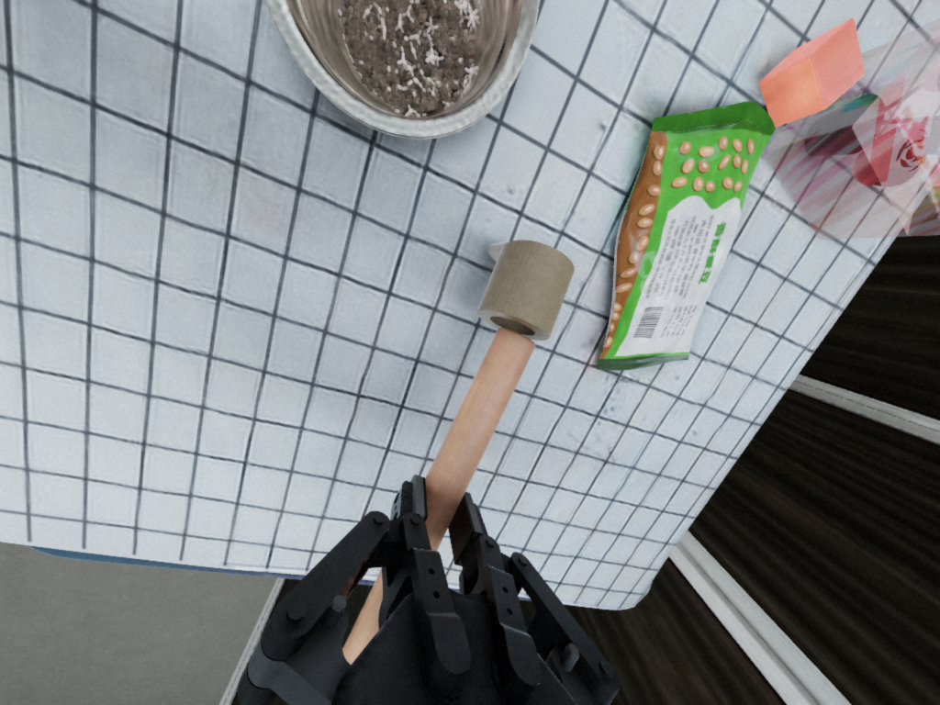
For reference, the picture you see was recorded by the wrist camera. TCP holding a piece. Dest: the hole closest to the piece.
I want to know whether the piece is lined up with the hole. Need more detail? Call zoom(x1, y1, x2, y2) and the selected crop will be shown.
zoom(410, 250, 620, 460)
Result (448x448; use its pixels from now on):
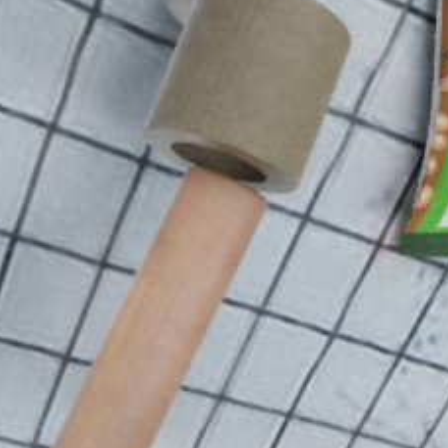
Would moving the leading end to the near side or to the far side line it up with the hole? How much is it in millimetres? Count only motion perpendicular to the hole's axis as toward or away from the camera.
Hard to tell from this view: probably between 8.0 mm to the near side and 3.0 mm to the far side. A closer look or another angle would help.
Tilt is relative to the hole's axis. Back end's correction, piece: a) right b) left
a
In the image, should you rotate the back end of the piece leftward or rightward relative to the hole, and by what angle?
Rightward, 5°
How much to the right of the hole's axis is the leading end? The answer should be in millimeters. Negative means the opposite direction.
5.2
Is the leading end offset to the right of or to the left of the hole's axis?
right
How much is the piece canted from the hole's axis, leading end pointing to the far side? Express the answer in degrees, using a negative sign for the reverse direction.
-4
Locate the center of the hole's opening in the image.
[218, 163]
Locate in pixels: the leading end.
[229, 182]
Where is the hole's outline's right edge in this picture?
[266, 180]
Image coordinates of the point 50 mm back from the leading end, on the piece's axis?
[156, 333]
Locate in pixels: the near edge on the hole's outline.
[221, 151]
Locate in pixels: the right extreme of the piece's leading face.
[269, 201]
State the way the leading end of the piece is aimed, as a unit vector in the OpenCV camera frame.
[0.44, -0.90, 0.01]
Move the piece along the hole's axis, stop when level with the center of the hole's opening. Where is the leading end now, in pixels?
[233, 172]
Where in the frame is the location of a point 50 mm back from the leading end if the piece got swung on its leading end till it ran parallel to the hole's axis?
[169, 340]
